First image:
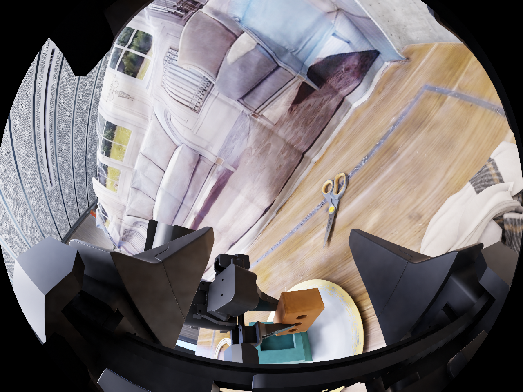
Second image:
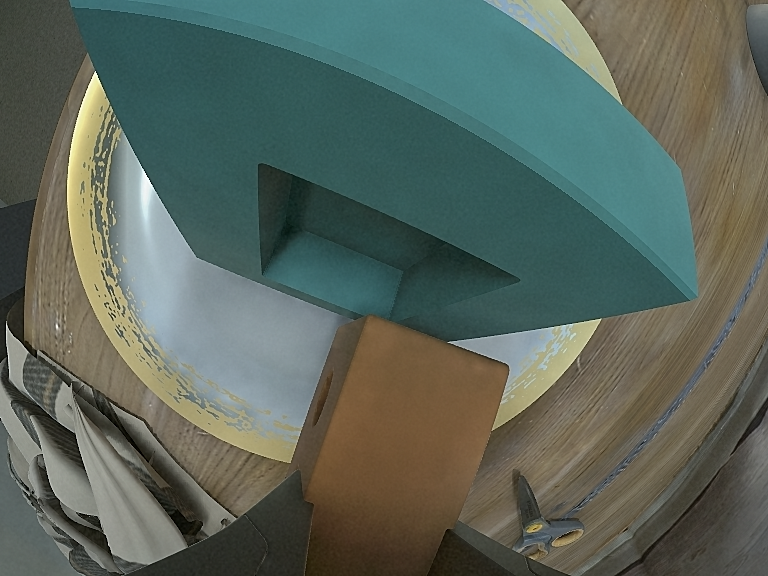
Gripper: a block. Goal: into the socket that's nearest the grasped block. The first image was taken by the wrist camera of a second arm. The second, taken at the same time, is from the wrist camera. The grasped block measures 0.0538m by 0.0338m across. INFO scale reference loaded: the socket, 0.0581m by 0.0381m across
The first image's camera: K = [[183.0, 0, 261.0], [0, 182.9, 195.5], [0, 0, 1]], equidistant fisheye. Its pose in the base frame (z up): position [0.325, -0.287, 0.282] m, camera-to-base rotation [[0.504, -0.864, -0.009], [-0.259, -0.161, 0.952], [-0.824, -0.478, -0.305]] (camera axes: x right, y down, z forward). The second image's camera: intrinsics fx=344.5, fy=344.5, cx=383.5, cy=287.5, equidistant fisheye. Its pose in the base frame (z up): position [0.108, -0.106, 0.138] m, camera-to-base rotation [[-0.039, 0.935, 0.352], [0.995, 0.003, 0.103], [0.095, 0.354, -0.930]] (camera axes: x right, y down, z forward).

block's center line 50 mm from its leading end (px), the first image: (295, 314)
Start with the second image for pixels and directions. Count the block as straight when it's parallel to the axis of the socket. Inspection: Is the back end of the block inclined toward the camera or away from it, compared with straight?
The back end is inclined 4° away from the camera.
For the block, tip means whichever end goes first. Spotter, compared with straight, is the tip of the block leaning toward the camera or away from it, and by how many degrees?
Toward the camera, 4°
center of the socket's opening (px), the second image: (348, 276)
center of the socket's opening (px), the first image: (277, 339)
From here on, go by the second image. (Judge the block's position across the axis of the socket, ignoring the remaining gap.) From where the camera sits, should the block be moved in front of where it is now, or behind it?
in front
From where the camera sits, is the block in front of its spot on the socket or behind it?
behind
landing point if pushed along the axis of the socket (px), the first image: (289, 326)
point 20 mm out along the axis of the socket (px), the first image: (278, 336)
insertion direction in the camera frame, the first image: [0.01, 0.88, 0.48]
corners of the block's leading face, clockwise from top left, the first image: (272, 319), (302, 315), (306, 331), (275, 336)
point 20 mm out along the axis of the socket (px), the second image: (315, 373)
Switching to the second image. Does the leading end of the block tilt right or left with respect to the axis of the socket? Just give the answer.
right
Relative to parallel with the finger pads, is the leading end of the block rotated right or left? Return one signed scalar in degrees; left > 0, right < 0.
0
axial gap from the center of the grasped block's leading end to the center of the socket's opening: 4 mm
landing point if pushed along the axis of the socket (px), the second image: (411, 328)
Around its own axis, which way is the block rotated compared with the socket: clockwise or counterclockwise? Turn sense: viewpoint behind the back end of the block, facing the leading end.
counterclockwise
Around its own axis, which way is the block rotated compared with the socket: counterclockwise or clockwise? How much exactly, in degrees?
counterclockwise, 4 degrees
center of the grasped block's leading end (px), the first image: (289, 325)
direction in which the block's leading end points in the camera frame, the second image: [0.32, -0.92, 0.23]
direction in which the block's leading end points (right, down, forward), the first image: [-0.07, 0.87, 0.49]
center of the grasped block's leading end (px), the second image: (407, 342)
